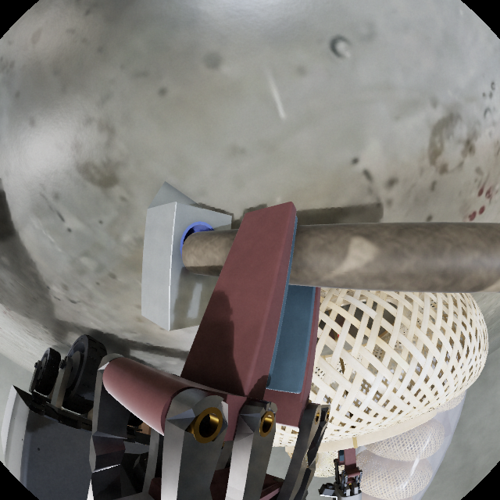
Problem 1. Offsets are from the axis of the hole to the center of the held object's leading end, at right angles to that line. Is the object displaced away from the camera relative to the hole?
No
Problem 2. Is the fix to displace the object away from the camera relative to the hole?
Yes
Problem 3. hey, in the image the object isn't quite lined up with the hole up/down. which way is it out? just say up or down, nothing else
down
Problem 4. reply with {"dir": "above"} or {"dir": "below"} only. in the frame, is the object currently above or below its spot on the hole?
{"dir": "below"}
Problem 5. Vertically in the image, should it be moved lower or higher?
Higher
